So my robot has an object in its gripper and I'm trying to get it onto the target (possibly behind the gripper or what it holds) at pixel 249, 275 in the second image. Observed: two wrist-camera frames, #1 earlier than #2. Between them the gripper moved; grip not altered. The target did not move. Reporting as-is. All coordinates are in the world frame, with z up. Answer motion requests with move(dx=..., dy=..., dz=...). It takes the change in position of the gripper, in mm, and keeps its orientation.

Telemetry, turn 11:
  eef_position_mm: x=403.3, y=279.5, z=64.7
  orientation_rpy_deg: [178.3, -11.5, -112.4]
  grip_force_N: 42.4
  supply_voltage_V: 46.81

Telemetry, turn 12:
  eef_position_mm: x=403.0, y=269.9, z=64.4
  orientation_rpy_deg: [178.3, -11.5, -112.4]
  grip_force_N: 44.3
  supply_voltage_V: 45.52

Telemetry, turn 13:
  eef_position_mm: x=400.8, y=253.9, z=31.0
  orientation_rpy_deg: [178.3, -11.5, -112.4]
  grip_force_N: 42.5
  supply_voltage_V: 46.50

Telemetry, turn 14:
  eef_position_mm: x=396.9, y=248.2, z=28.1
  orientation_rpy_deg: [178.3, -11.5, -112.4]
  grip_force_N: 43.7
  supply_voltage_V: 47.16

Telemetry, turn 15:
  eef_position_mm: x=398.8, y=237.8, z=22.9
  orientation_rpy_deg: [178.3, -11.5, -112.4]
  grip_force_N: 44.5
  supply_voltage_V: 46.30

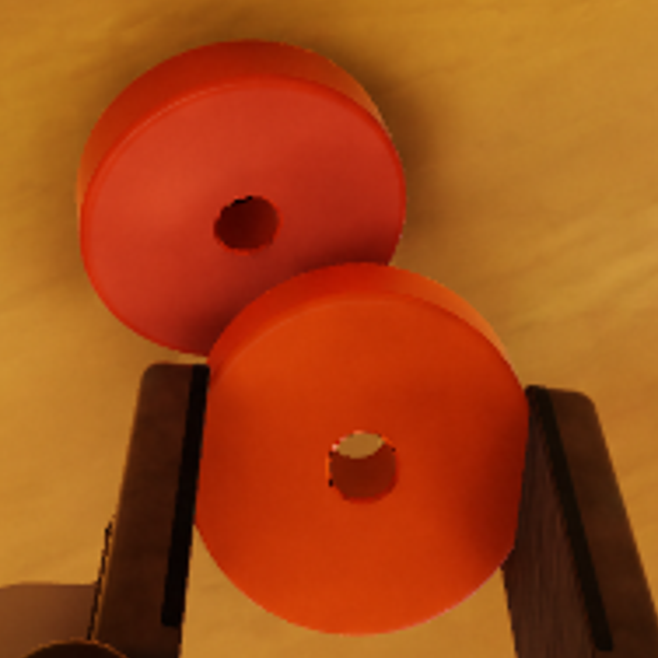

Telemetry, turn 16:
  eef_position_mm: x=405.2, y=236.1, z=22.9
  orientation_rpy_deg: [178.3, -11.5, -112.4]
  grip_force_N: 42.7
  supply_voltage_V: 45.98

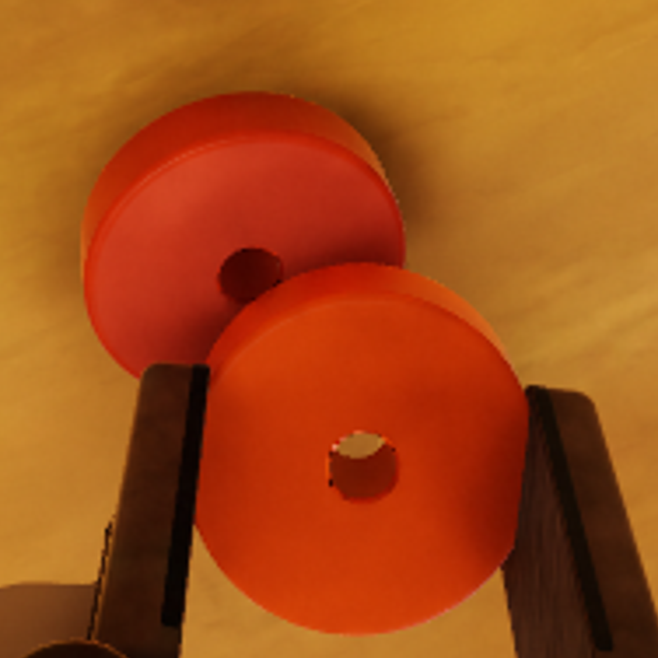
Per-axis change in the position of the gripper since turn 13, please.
x=4.4, y=-17.8, z=-8.1

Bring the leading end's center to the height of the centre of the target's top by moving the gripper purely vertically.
move(dx=0.0, dy=0.0, dz=-10.2)

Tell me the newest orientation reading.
[178.3, -11.5, -112.4]
